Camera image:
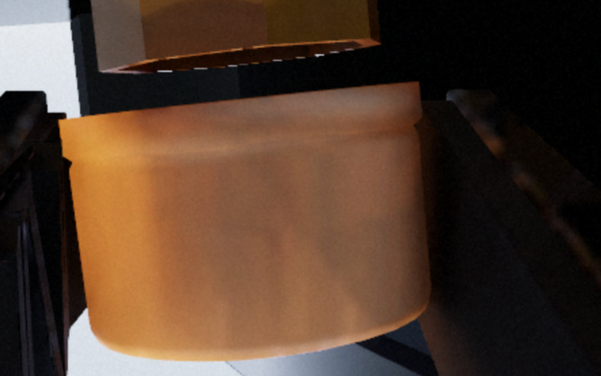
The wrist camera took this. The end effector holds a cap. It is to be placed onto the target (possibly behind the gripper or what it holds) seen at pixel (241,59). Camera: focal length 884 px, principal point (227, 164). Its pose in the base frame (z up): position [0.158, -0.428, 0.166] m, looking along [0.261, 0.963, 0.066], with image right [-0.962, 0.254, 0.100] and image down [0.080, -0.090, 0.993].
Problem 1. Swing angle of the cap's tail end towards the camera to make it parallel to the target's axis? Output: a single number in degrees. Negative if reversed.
0
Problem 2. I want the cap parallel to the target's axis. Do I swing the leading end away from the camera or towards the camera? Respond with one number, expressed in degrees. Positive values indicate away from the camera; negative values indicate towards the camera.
0
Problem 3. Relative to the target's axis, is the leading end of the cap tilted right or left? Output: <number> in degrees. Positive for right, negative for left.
0
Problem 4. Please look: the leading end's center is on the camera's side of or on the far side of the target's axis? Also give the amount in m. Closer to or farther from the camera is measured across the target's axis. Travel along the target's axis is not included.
Can't tell exactly from this view: probably between 0.0060 m to the camera's side and 0.0050 m to the far side. A closer look or another angle would help.
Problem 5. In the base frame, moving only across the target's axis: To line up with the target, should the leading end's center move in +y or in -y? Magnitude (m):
+y, 0.0029 m
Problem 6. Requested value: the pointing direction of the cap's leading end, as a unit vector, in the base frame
[0.01, 0.01, -1.00]
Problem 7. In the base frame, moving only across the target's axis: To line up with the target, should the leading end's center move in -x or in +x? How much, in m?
0.0000 m
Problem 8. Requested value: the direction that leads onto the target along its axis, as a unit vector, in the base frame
[0.00, 0.00, -1.00]
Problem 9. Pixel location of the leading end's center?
(237, 101)
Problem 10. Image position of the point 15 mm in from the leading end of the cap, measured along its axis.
(255, 271)
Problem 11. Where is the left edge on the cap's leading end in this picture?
(61, 120)
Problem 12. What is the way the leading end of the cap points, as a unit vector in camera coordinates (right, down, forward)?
[-0.11, -0.99, -0.06]
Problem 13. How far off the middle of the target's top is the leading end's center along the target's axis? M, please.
0.0038 m
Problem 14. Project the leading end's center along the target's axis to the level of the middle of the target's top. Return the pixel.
(233, 58)
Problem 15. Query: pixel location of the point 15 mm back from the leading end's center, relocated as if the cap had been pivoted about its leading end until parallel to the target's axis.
(254, 271)
